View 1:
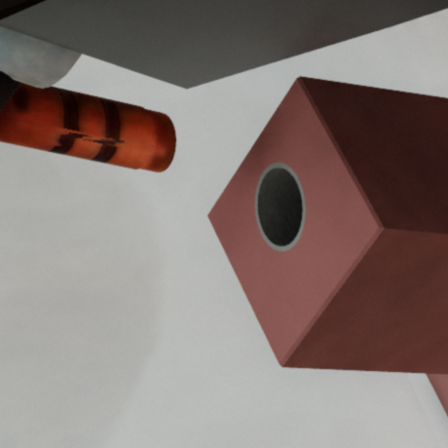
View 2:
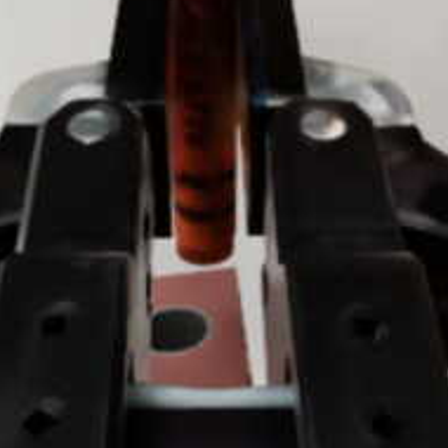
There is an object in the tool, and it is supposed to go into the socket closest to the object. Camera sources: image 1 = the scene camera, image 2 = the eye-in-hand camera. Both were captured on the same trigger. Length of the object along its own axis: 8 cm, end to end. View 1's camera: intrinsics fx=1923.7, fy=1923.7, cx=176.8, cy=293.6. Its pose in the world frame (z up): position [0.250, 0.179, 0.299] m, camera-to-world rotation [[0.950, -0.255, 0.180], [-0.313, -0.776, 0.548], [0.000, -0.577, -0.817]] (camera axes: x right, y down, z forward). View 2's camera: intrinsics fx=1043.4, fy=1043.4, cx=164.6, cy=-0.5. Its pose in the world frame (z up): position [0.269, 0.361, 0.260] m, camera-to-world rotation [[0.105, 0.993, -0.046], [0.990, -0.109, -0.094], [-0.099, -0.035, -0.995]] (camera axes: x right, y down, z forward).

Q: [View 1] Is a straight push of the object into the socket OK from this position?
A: No. Tilt the object's rear end 4.9° toward the bottom of the picture and 4.8° to the near side, pivoting on its leading end. Shift the object 7 mm toward the bottom of the picture and 4 mm to the near side. Then push it straight in.
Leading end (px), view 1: (163, 143)
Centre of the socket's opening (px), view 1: (279, 206)
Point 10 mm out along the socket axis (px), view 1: (224, 201)
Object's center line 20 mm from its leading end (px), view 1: (38, 116)
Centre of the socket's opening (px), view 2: (173, 330)
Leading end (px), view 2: (205, 251)
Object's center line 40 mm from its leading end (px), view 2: (204, 39)
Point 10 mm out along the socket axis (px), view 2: (165, 286)
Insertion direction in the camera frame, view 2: [0.14, 0.89, 0.44]
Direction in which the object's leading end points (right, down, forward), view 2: [0.02, 0.89, 0.45]
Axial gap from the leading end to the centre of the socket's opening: 19 mm
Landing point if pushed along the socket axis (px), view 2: (218, 336)
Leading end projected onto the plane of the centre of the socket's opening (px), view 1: (269, 155)

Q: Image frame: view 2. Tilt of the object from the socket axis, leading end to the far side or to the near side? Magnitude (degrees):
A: Far side, 1.0°
